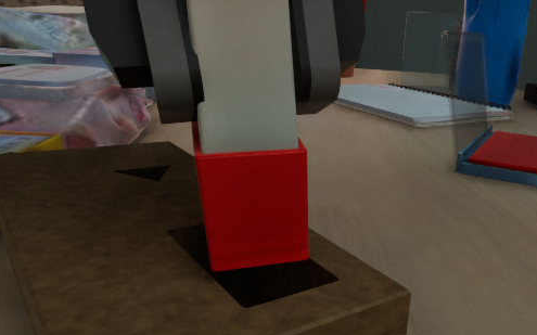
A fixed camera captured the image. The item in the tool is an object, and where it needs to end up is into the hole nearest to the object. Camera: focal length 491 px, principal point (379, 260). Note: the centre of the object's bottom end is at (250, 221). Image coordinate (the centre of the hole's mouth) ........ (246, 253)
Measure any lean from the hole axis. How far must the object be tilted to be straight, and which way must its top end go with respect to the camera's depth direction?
5 degrees, top end away from the camera
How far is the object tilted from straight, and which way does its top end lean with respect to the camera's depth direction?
5 degrees, top end toward the camera
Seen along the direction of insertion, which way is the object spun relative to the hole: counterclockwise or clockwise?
It's spun clockwise.
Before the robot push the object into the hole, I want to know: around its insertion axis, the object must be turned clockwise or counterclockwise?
Counterclockwise
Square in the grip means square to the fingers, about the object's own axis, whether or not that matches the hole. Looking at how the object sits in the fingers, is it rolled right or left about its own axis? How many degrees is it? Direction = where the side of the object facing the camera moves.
left, 4°
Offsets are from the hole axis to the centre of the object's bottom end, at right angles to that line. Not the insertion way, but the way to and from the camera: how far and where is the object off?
6.4 mm too far from the camera
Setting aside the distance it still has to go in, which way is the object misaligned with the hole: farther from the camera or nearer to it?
Farther
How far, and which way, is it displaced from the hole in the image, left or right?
1.0 mm right
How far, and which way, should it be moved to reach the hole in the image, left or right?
1.0 mm left
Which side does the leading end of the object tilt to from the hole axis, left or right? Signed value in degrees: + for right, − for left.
2
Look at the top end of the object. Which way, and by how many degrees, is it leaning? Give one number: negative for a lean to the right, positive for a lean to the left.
+2°
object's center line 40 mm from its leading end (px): (231, 17)
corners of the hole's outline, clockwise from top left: (165, 230), (248, 215), (341, 279), (244, 309)
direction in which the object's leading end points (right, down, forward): [-0.06, 0.85, 0.52]
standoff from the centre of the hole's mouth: 4.6 mm
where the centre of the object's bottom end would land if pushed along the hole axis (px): (250, 241)
